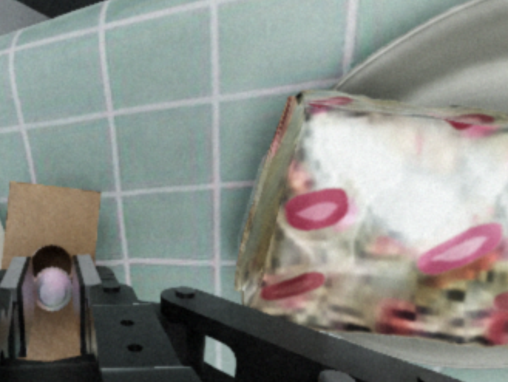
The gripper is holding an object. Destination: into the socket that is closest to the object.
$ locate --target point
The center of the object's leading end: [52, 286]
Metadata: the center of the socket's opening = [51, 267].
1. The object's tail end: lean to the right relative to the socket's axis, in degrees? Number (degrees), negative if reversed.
0

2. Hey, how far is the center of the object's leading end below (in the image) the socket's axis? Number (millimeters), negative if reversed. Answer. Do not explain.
7.8

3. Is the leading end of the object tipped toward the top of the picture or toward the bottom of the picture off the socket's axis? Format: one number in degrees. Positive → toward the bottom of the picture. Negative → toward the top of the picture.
1
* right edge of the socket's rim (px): [74, 267]
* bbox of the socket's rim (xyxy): [28, 244, 74, 289]
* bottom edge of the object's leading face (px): [52, 305]
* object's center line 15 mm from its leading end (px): [52, 290]
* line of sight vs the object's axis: 6°

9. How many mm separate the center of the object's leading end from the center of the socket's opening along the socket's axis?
Can't tell exactly when looking along the axis: about 0 to 9 mm. A side view would help.
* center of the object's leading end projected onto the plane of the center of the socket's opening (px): [52, 285]
